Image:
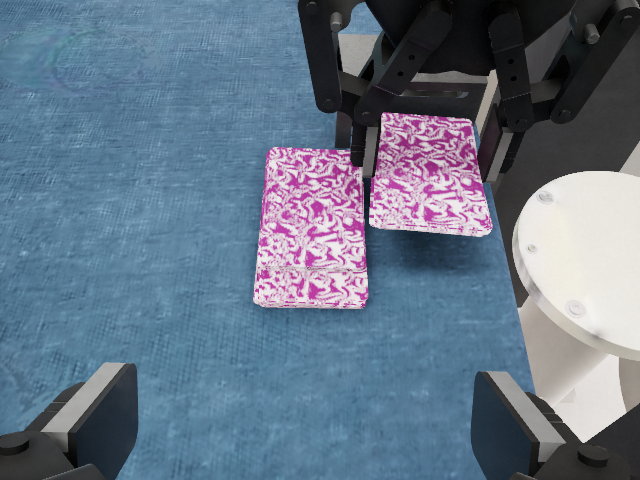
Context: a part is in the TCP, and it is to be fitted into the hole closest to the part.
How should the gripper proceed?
Tilt the part's back end 7 degrees to the far side, pivoting on its leading end. Shift the part 3 mm left and 11 mm to the near side. Then guide it straight in.
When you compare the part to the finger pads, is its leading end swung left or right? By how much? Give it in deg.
0 degrees
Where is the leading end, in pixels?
[419, 116]
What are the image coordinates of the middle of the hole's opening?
[411, 92]
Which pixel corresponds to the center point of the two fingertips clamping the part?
[427, 165]
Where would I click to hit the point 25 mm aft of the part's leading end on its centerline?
[423, 143]
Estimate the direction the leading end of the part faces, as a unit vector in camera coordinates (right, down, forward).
[0.04, -0.75, 0.66]
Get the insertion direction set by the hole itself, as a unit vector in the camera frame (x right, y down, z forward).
[0.01, -0.82, 0.58]
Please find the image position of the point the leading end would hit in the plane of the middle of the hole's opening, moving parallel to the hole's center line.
[418, 106]
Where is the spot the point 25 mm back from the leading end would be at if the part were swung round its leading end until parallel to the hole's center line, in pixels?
[423, 147]
